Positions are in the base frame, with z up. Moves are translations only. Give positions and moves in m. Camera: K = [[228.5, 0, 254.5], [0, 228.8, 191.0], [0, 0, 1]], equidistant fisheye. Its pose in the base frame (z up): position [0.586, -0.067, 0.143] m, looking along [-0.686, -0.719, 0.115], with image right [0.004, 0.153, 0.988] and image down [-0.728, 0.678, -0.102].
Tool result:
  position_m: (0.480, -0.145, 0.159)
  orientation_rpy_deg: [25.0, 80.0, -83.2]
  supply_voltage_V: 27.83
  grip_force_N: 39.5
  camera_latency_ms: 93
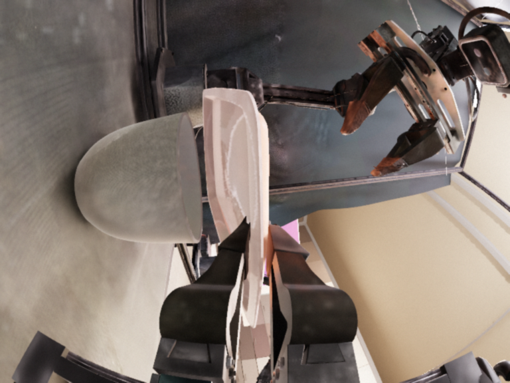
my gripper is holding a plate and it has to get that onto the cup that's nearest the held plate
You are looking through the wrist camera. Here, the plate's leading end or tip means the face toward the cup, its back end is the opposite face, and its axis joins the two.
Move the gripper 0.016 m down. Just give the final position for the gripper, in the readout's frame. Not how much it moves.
(0.480, -0.145, 0.143)
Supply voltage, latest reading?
27.83 V
